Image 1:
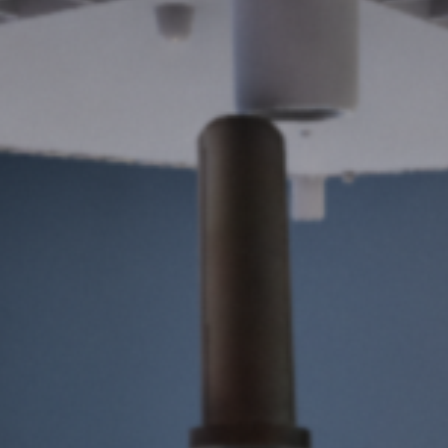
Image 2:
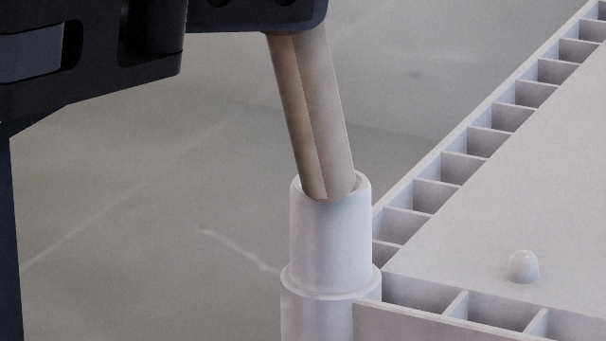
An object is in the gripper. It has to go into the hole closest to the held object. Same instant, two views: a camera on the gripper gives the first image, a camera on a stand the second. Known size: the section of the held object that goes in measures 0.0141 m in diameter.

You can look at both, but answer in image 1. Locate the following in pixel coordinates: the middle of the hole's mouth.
(296, 114)

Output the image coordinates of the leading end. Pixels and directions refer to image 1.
(240, 125)

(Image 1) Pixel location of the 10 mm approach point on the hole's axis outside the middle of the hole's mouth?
(297, 177)

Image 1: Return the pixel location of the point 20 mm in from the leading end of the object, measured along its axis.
(239, 249)

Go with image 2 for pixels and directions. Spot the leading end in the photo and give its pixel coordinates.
(329, 191)

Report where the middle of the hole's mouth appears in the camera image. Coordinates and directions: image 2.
(330, 181)

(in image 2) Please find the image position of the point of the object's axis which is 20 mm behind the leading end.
(314, 122)

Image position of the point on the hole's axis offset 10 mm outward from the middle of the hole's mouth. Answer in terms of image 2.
(330, 144)

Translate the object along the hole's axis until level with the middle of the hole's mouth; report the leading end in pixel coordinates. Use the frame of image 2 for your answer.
(329, 199)

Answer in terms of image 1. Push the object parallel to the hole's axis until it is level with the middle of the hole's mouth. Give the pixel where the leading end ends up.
(240, 111)

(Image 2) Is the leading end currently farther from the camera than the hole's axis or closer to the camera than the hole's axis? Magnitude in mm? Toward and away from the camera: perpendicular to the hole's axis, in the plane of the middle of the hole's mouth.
10.4 mm closer

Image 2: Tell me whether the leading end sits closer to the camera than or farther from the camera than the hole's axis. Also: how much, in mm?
10.4 mm closer

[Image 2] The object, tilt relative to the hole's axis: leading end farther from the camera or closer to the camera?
farther

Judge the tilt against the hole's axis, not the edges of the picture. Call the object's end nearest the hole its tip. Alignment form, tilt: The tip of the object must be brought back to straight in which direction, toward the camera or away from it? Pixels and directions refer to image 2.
The tip must be brought back 7.3° toward the camera.

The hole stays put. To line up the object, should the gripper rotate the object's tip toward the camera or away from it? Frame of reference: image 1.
Rotate the tip 12.7° toward the camera.

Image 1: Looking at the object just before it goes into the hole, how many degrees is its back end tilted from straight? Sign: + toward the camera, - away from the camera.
+12.7°
